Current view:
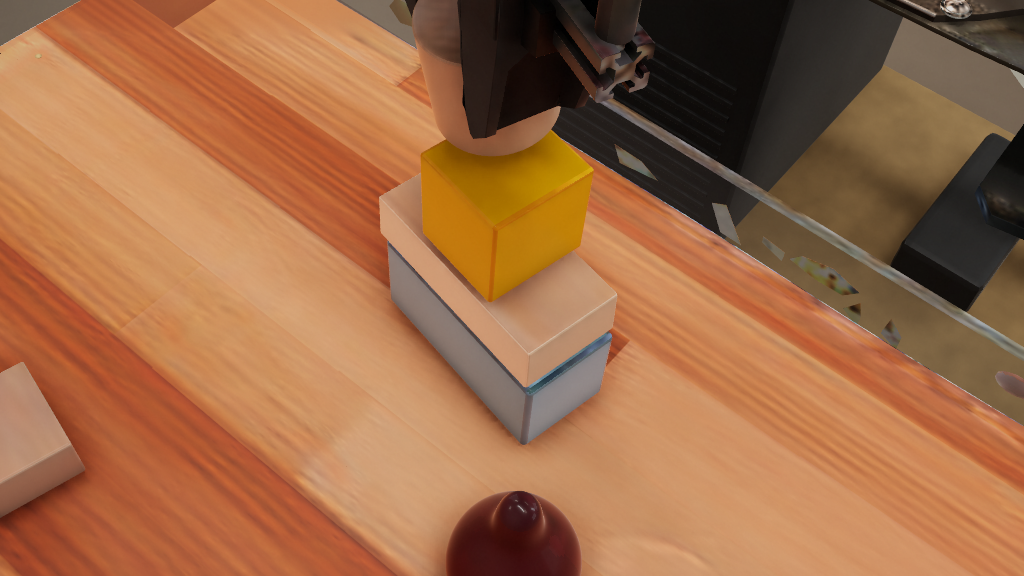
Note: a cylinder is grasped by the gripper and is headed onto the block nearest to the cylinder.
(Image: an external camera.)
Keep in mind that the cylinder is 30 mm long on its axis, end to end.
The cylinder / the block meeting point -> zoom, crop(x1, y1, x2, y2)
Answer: crop(330, 0, 680, 350)
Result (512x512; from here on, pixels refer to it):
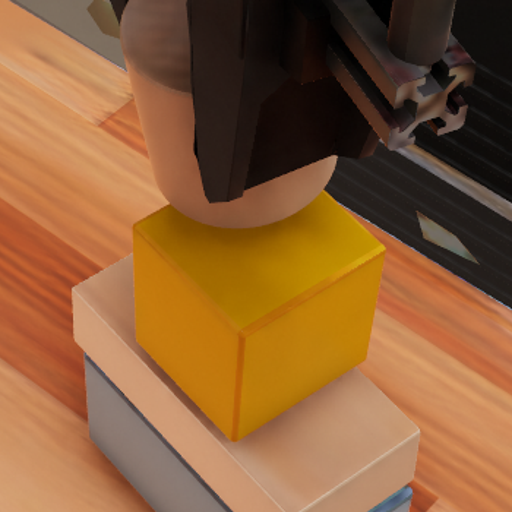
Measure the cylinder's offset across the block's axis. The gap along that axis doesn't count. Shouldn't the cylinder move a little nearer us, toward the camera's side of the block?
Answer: Yes
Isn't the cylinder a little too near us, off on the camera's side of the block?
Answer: No
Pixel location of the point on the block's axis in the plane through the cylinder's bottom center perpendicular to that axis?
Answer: (260, 210)
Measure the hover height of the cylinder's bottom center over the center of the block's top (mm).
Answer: 5 mm
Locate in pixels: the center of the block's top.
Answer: (259, 234)
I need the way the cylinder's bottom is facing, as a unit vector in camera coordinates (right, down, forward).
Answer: [0.10, 0.51, 0.85]
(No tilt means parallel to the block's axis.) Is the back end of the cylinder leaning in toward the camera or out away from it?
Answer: toward
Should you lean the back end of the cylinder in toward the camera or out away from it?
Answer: away
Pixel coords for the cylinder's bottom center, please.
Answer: (245, 156)
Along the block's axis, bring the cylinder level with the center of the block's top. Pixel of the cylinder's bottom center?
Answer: (244, 180)
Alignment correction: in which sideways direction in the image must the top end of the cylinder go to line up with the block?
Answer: Right
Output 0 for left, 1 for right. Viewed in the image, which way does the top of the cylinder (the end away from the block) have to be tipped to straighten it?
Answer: 1
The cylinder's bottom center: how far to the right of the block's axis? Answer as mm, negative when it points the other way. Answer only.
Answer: -3
